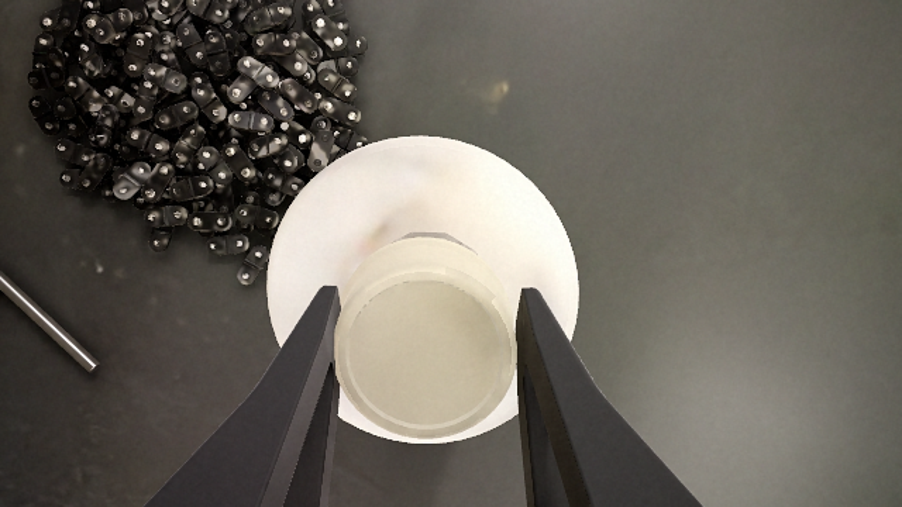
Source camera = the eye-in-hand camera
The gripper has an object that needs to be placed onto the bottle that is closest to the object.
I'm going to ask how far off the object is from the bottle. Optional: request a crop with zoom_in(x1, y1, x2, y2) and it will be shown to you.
zoom_in(280, 150, 550, 420)
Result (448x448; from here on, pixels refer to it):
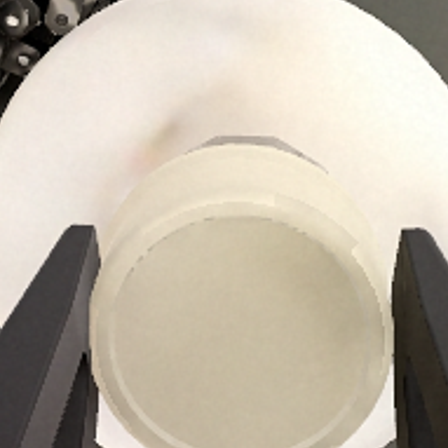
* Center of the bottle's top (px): (244, 243)
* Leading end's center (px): (242, 281)
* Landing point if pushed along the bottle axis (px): (242, 277)
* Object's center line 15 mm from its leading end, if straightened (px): (241, 293)
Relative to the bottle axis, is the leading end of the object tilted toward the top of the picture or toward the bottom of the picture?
Up
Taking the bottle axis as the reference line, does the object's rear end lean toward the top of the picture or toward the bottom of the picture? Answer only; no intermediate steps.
Down
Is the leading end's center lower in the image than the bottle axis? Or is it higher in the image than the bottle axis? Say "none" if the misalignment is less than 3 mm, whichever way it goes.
Lower
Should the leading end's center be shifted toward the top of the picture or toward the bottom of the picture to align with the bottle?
Up
